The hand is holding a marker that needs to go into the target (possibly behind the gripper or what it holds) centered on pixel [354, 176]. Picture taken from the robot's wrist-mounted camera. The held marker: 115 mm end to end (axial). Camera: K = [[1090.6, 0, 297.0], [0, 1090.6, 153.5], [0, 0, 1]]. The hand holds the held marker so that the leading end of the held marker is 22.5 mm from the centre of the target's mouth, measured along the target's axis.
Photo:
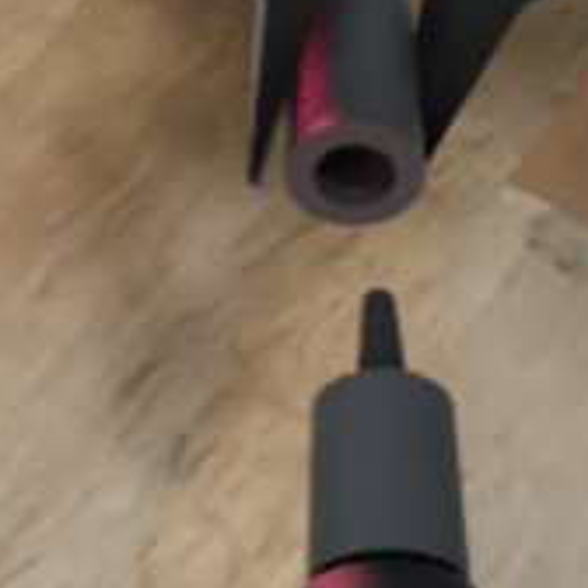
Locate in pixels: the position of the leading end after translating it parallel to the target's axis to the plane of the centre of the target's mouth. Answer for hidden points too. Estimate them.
[373, 134]
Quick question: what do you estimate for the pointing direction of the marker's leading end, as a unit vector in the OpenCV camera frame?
[0.03, -0.66, 0.75]
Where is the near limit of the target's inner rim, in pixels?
[353, 144]
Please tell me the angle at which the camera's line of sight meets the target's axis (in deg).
42
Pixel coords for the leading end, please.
[378, 297]
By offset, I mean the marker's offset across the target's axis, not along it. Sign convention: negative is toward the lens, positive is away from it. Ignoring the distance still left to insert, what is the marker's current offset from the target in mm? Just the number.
-5.8
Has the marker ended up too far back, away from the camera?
No
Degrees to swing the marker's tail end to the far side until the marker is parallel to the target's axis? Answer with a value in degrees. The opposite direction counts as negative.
0
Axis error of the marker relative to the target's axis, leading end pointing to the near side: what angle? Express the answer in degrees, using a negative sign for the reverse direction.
0
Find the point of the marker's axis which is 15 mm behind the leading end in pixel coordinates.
[383, 441]
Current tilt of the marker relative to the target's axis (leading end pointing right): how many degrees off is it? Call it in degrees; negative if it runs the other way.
0
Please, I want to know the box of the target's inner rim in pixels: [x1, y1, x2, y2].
[313, 144, 396, 206]
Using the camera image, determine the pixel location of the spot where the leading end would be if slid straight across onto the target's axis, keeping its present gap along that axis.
[356, 339]
